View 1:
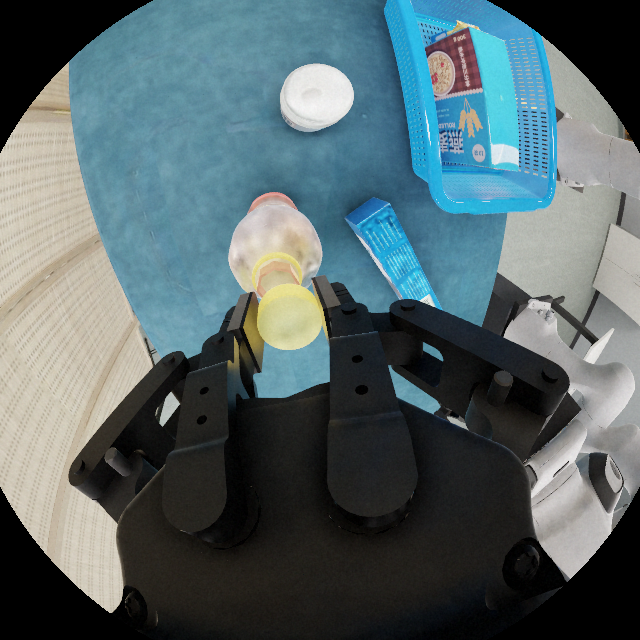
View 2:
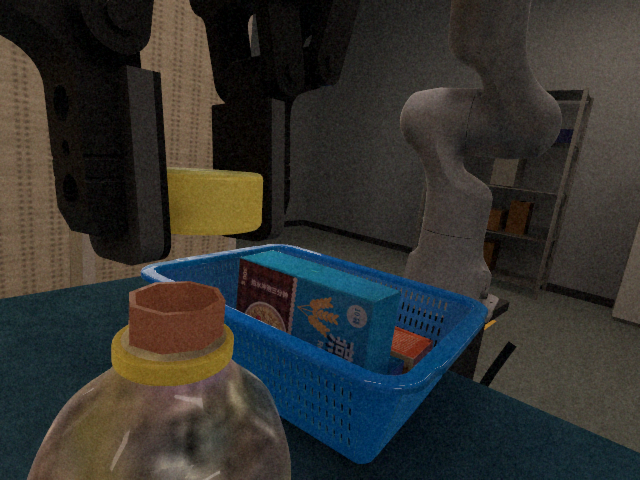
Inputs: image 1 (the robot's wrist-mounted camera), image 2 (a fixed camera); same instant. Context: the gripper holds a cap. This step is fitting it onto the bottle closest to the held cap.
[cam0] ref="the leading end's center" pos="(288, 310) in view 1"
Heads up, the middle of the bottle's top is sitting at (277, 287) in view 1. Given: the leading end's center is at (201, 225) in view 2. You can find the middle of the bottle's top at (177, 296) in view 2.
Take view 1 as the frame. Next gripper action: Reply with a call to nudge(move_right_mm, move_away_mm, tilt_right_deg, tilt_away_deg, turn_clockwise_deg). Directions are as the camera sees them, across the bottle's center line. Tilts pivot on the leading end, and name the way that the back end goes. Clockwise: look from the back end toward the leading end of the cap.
nudge(-3.9, -3.2, 1, 3, 0)
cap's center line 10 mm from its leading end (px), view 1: (289, 321)
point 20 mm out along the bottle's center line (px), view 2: (181, 220)
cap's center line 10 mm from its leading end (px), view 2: (202, 185)
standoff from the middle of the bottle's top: 19.1 mm
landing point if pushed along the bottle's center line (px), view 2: (197, 297)
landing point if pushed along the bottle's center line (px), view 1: (285, 291)
